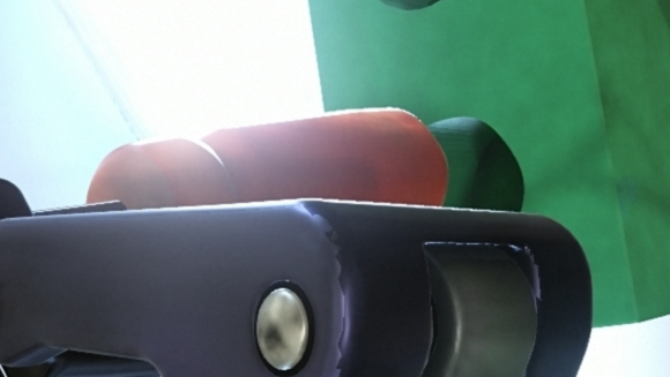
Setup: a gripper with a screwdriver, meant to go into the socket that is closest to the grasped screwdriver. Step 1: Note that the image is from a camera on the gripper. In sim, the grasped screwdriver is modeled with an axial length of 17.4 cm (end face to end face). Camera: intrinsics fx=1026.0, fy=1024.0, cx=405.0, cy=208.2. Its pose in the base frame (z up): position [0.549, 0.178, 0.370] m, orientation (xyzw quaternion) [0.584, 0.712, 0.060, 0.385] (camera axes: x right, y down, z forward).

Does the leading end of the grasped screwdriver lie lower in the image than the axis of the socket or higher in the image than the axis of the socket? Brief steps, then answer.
Leading end at (398, 175), socket at (455, 193)
Gap along the axis ≈ 10.7 mm
Pushed straight in, it lands at (422, 176)
Its miss has a component of 17.5 px up in the image
Scale that way ≈ 4.03 px/mm
Offset = 17.5 / 4.03 = 4.3 mm
So: higher

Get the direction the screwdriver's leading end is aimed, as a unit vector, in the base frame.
[0.41, 0.15, -0.90]

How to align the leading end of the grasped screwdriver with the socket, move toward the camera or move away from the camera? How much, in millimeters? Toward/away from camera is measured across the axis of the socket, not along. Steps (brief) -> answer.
Leading end at (398, 175), socket at (455, 193)
Gap along the axis ≈ 10.7 mm
Pushed straight in, it lands at (422, 176)
Its miss has a component of 32.8 px away from the camera
Scale that way ≈ 3.39 px/mm
Offset = 32.8 / 3.39 = 9.7 mm
So: 9.7 mm toward

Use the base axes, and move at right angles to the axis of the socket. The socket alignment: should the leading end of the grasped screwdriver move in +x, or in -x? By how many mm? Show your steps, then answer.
Move down in the image ≈ 4.3 mm, along [0.80, 0.29, 0.52]
Move away from the camera ≈ -9.7 mm, along [0.35, -0.94, -0.02]
x: 4.3 × 0.8 + -9.7 × 0.35 = 0.0 mm
So: 0.0 mm

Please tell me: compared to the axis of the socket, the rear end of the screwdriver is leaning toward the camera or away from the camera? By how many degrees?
1° toward

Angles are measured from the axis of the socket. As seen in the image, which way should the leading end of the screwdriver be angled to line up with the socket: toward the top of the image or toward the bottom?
bottom

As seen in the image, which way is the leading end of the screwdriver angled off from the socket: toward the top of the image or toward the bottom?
top

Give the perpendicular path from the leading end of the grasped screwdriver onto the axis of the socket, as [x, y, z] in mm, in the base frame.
[0.1, 10.3, 2.4]

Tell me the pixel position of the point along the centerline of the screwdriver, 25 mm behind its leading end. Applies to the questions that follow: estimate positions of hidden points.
(334, 184)

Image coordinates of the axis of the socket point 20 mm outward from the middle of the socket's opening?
(408, 193)

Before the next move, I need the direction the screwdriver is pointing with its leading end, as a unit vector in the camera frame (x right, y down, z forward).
[0.55, -0.11, 0.82]

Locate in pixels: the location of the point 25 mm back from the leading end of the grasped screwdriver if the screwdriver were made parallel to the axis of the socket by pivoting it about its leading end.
(333, 173)
